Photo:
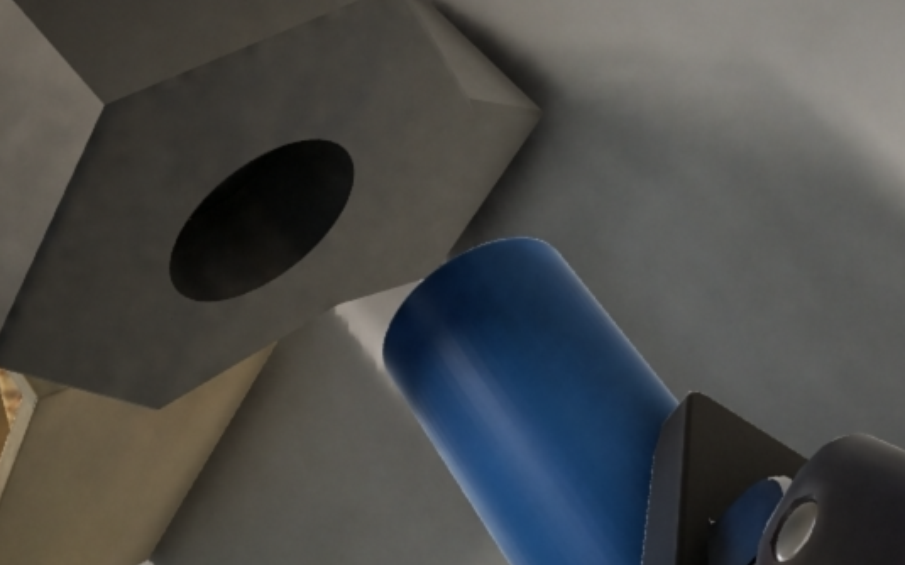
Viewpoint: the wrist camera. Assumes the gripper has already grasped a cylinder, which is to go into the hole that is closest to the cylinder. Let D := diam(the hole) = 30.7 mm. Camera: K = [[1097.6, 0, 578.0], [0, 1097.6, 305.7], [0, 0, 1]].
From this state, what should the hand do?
Tilt the cylinder's rear end 7° right and 12° away from the camera, pivoting on its leading end. Move the cylinder 12.9 mm left and 3.1 mm toward the camera. Then push it straight in.
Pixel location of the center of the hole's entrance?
[266, 223]
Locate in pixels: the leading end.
[472, 310]
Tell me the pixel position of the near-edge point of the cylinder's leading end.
[438, 262]
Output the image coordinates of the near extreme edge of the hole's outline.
[222, 181]
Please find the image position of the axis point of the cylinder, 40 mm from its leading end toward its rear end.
[636, 538]
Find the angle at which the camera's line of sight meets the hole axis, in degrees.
60°
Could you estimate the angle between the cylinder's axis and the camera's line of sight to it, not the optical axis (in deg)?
58°
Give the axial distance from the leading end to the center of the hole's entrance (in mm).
29.5 mm
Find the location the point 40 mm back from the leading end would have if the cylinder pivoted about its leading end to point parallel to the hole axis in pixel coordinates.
[673, 524]
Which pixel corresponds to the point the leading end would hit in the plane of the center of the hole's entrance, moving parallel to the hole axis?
[342, 172]
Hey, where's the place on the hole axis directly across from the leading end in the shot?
[397, 369]
